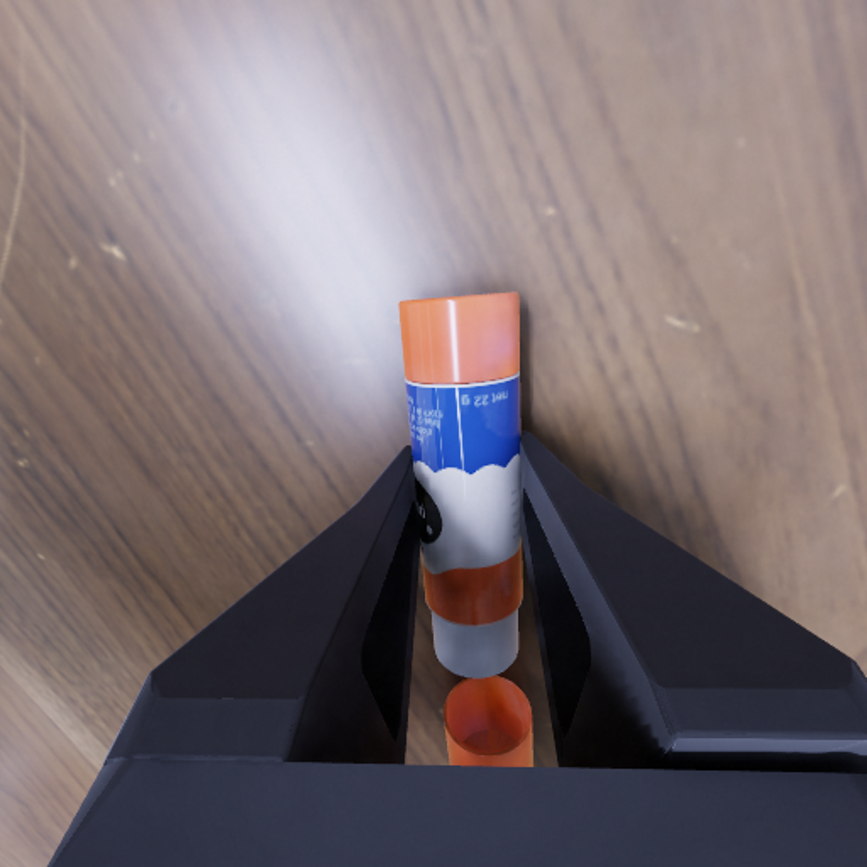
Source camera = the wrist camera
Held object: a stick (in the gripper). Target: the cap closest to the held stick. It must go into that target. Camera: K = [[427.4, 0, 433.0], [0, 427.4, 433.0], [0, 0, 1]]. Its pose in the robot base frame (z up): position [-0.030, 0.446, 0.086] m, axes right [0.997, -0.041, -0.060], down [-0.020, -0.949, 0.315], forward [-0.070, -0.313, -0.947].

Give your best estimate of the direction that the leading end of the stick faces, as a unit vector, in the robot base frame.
[0.03, -1.00, 0.01]

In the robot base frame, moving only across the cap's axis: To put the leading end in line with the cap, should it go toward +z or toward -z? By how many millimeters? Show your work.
Move to the right ≈ 1.7 mm, along [1.00, 0.06, -0.02]
Move further from the camera ≈ 0.2 mm, along [-0.02, 0.00, -1.00]
z: 1.7 × -0.02 + 0.2 × -1.0 = -0.2 mm
Answer: -z, 0.2 mm

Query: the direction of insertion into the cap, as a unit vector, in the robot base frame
[0.06, -1.00, 0.00]

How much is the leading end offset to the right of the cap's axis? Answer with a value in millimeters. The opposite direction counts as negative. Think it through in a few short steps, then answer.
Leading end at (476, 643), cap at (487, 711)
Gap along the axis ≈ 26.7 mm
Pushed straight in, it lands at (481, 712)
Its miss has a component of 5.4 px to the left
Scale that way ≈ 3.24 px/mm
Offset = 5.4 / 3.24 = 1.7 mm
Answer: -1.7

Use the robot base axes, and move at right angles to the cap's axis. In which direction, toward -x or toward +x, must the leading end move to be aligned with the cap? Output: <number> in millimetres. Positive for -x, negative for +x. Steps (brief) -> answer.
Move to the right ≈ 1.7 mm, along [1.00, 0.06, -0.02]
Move further from the camera ≈ 0.2 mm, along [-0.02, 0.00, -1.00]
x: 1.7 × 1.0 + 0.2 × -0.02 = 1.7 mm
Answer: -1.7

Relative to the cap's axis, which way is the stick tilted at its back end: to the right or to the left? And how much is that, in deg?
right, 1 degree

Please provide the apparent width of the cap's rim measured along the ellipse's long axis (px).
83 px

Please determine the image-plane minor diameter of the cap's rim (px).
76 px

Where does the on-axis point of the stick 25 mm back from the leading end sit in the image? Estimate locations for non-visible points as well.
(472, 569)

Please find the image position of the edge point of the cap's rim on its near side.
(490, 752)

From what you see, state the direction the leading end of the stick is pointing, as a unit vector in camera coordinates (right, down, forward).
[0.07, 0.95, 0.30]

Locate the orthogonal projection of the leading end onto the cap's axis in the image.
(481, 642)
